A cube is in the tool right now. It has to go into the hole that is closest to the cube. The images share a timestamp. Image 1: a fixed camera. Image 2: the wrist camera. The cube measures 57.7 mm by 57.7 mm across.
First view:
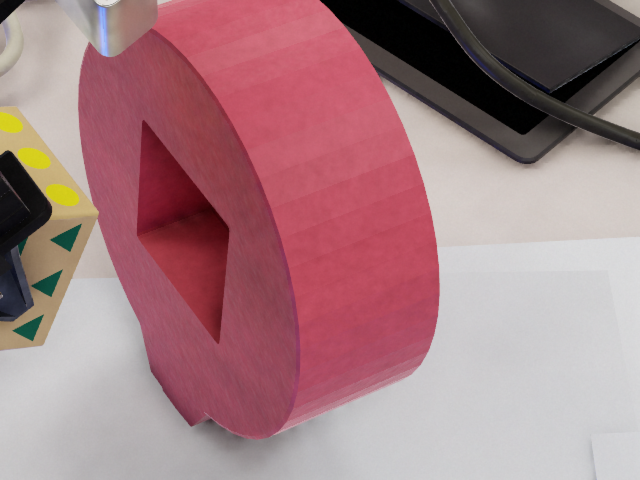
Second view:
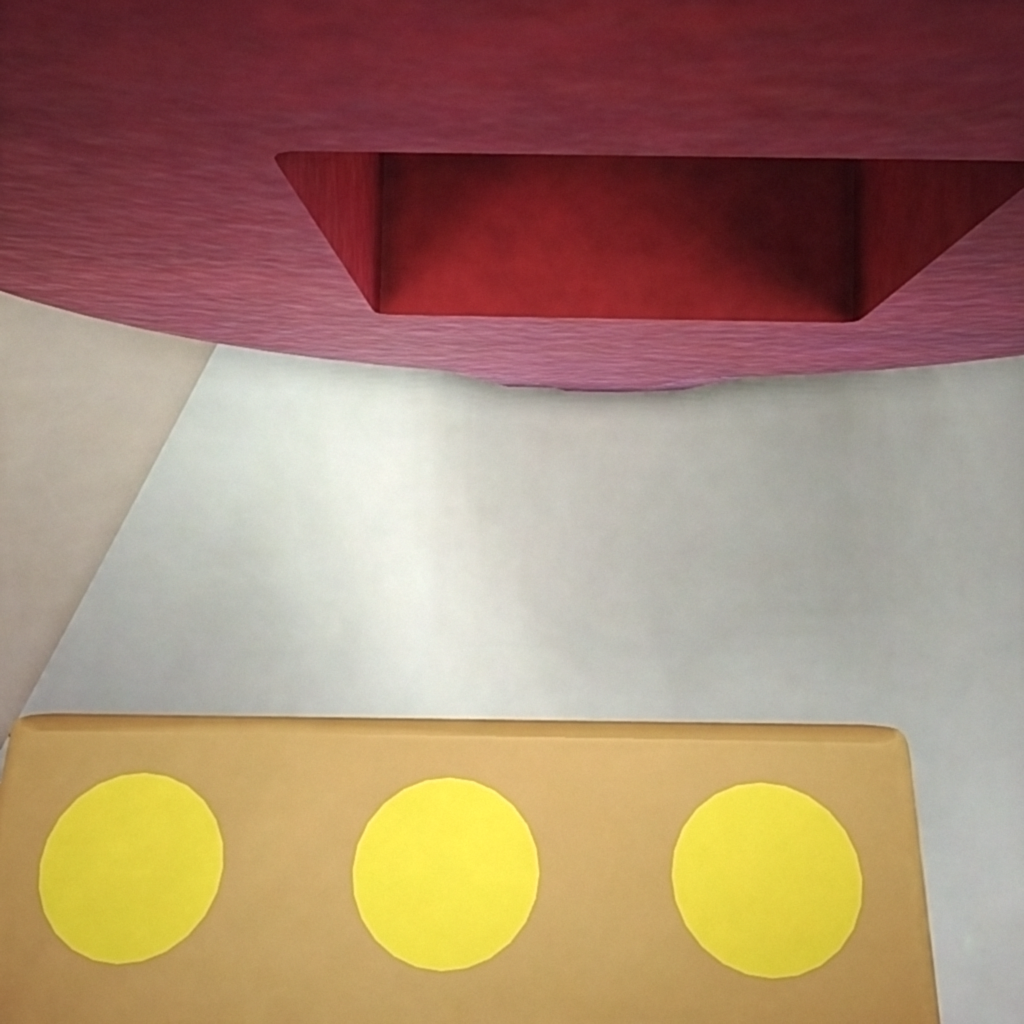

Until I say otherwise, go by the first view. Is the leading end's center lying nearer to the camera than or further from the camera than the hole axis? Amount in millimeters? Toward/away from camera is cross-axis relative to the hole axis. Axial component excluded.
3.4 mm nearer
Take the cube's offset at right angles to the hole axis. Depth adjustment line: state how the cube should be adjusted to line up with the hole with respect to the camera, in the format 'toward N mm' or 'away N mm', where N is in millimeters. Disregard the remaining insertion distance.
away 3.4 mm
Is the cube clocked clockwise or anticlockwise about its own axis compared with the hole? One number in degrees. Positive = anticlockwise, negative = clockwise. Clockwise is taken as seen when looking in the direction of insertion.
1
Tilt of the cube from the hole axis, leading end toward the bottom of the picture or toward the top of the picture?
down
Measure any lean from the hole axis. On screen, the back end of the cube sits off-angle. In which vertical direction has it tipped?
Up
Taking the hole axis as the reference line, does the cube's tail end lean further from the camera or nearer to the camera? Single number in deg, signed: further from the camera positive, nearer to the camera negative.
-17
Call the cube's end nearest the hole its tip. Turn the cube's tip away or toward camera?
toward
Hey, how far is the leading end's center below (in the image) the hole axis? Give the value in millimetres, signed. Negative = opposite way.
-19.7
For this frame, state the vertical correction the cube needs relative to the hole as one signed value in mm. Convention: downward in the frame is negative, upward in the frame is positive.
-19.7 mm
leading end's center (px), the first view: (31, 225)
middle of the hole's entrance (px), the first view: (180, 232)
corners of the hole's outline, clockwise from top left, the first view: (142, 117), (229, 228), (219, 346), (136, 236)
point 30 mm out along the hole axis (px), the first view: (103, 261)
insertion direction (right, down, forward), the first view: [0.84, -0.33, 0.42]
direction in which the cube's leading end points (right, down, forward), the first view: [0.75, -0.07, 0.66]
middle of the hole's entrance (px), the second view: (631, 257)
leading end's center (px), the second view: (479, 798)
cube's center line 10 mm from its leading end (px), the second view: (474, 923)
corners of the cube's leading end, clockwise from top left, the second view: (5, 705), (913, 717), (768, 856), (225, 846)
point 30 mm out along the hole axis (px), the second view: (625, 561)
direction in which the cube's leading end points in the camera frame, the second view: [0.02, -0.91, 0.40]
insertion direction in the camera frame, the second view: [0.02, -1.00, 0.05]
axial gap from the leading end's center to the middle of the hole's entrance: 50.5 mm
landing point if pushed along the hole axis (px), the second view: (493, 209)
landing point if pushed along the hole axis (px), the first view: (164, 177)
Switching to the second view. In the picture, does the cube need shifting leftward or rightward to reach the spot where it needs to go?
It needs shifting rightward.
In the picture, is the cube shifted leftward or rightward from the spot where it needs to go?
It's shifted leftward.
